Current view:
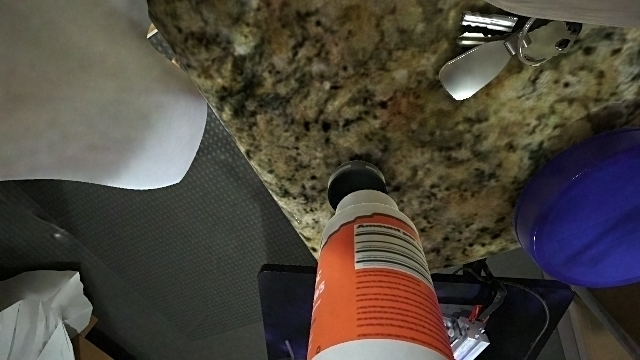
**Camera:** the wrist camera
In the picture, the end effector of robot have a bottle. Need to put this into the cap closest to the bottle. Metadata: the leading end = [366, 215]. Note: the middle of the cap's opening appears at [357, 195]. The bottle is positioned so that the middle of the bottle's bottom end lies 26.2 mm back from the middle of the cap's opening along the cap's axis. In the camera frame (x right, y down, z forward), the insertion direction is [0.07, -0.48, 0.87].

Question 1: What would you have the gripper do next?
Swing the bottle's back end 3 deg closer to the camera, pivoting on its leading end. Move the bottle 4.7 mm left and 1.7 mm farther from the camera. Then push it straight in.

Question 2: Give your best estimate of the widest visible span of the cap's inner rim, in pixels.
56 px

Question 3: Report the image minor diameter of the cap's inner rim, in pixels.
47 px

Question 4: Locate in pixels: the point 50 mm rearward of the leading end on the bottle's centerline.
[372, 286]

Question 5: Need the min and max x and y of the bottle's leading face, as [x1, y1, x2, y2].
[335, 189, 398, 239]

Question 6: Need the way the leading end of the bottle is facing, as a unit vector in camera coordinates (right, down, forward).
[0.08, -0.52, 0.85]

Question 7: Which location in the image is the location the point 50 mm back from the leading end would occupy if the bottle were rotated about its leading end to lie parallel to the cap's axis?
[374, 282]

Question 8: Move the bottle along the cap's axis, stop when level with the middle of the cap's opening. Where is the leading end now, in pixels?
[364, 192]
